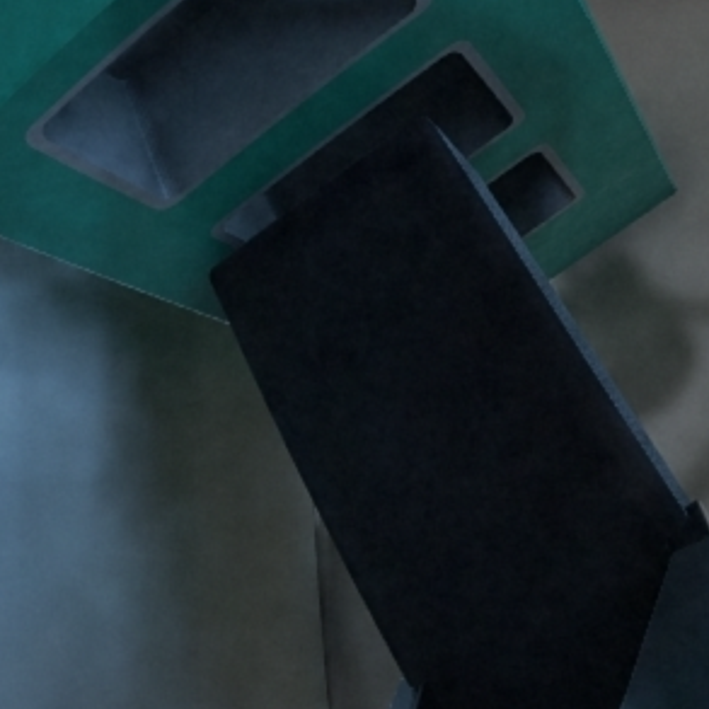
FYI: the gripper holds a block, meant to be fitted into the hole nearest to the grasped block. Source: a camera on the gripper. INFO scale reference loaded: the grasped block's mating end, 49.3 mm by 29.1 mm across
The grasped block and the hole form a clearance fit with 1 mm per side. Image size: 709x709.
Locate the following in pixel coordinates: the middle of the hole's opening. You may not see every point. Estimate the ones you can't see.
(374,171)
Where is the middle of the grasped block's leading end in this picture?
(343,215)
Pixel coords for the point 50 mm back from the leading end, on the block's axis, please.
(470,443)
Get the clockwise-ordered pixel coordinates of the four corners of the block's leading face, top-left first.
(201,268), (420,106), (473,168), (279,306)
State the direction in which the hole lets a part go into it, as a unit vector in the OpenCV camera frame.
[-0.48, -0.79, 0.38]
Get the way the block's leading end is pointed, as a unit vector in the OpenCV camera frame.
[-0.49, -0.79, 0.38]
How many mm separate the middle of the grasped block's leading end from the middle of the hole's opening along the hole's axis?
0.6 mm
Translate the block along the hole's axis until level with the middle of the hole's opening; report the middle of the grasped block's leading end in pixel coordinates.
(341,212)
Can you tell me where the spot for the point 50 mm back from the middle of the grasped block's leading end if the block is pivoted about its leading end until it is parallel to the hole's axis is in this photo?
(468,444)
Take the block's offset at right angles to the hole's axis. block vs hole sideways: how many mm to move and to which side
8.9 mm, right
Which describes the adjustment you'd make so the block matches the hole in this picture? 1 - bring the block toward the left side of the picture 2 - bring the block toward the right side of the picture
2
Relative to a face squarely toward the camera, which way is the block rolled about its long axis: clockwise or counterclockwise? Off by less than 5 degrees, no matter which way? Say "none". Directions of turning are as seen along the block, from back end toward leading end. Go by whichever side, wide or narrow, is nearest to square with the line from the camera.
Counterclockwise
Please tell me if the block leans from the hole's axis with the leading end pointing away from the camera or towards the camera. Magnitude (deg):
0 degrees
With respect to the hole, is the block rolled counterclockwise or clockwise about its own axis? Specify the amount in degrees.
Clockwise, 2 degrees
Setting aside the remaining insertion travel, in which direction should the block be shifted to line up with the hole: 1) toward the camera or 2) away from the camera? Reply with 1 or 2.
1
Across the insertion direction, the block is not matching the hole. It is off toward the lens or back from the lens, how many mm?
Back from the lens, 7.3 mm.
